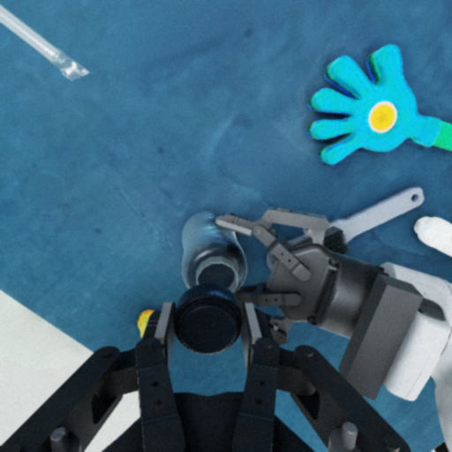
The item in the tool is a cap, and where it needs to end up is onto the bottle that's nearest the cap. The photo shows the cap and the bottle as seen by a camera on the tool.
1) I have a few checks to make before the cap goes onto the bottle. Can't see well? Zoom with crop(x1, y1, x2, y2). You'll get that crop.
crop(130, 200, 270, 340)
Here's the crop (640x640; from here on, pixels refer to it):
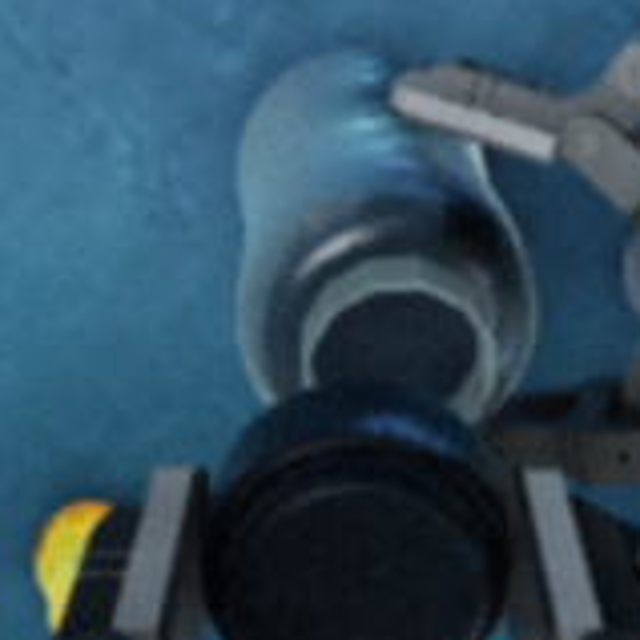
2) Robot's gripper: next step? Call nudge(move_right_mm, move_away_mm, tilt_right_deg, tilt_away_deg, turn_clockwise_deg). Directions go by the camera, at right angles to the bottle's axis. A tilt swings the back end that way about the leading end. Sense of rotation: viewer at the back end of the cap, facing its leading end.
nudge(9.5, 8.9, 4, 0, 0)
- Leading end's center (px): (357, 511)
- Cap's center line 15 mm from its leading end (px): (356, 575)
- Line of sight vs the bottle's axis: 27°
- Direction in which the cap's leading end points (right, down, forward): [-0.05, -0.29, 0.96]
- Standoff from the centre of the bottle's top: 56.8 mm
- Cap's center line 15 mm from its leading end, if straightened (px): (364, 574)
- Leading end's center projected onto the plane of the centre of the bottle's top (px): (340, 336)
